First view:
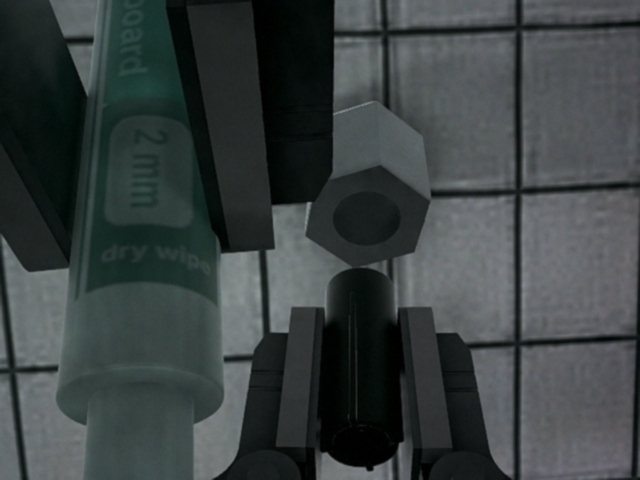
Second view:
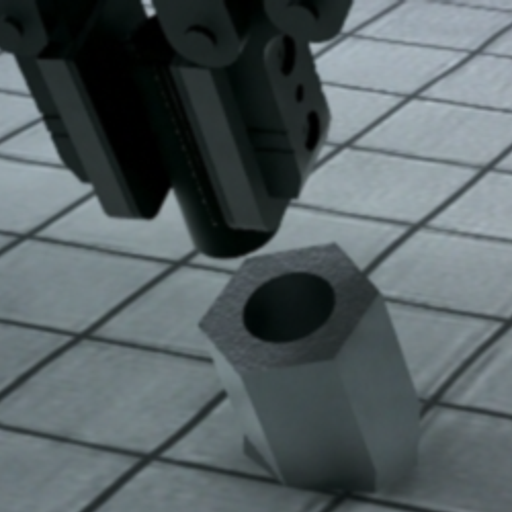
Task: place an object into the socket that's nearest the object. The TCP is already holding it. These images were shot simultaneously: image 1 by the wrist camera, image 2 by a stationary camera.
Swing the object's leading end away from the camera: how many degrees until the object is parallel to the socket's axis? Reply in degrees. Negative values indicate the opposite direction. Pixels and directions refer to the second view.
1
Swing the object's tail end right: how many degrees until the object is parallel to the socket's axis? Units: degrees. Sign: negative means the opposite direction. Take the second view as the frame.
-1
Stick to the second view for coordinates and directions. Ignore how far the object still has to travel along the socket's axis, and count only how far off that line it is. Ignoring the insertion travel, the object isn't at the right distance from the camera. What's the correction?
Move it farther from the camera.
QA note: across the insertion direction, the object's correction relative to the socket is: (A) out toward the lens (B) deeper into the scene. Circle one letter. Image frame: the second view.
B
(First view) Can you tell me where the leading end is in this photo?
(360, 294)
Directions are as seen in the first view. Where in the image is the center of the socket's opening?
(366, 219)
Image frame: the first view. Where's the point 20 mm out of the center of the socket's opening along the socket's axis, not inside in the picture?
(368, 273)
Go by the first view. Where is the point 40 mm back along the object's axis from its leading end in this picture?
(361, 438)
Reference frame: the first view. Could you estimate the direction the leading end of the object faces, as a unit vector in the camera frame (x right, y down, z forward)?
[0.04, -0.60, 0.80]
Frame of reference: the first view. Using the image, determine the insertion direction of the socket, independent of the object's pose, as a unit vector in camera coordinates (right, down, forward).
[0.03, -0.62, 0.78]
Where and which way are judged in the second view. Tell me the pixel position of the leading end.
(236, 226)
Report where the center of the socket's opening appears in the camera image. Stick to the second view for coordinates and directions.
(288, 307)
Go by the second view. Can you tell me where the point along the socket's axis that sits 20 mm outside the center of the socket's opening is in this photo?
(258, 227)
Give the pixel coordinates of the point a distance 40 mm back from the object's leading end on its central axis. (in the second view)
(168, 44)
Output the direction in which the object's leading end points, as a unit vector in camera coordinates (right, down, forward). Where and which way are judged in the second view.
[0.21, 0.69, 0.69]
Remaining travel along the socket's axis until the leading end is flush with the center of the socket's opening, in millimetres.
23 mm
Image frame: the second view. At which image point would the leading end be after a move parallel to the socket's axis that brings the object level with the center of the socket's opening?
(273, 320)
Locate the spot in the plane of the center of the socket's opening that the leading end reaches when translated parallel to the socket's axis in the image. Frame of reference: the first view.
(359, 229)
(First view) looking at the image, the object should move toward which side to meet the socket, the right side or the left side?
the right side
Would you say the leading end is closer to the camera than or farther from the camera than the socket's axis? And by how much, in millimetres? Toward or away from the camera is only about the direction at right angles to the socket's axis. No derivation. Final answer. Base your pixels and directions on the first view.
farther, 3 mm
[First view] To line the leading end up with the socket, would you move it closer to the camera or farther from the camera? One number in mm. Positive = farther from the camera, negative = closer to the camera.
-3
